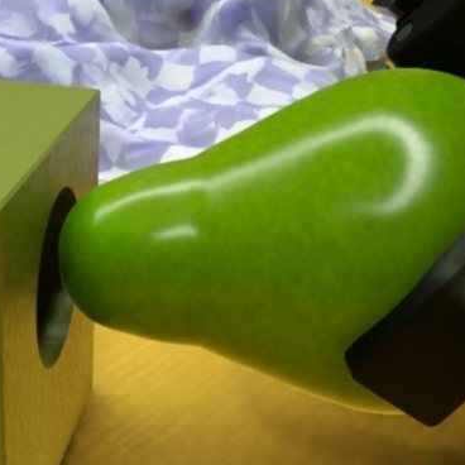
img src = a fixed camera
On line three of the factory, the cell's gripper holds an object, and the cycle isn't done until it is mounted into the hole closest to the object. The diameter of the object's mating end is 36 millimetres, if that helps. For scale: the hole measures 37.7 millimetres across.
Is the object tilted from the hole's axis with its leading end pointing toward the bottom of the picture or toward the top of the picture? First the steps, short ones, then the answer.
Leading end at [59, 258]
50 mm back along its center line: [306, 250]
If it were straight, that would be at [309, 288]
The difference has a component of 38.6 px toward the top of the picture
At about 5.08 px/mm, that's 38.6 / 5.08 = 7.6 mm
Its back end leans asin(7.6 / 50) = 9° that way, so its leading end points toward the bottom of the picture
Answer: down
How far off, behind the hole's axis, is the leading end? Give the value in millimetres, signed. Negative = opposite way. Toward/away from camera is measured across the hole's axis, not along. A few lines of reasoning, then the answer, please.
Leading end at [59, 258], hole at [59, 278]
Gap along the axis ≈ 1.0 mm
Pushed straight in, it lands at [54, 258]
Its miss has a component of 7.0 px toward the viewer
Scale that way ≈ 1.07 px/mm
Offset = 7.0 / 1.07 = 6.5 mm
Answer: -6.5
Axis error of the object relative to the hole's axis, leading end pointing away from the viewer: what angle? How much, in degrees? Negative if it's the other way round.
-9
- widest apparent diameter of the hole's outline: 183 px
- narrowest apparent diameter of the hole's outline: 39 px
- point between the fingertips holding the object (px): [328, 316]
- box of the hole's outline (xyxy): [36, 186, 79, 368]
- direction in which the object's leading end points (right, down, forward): [-1.00, 0.04, -0.03]
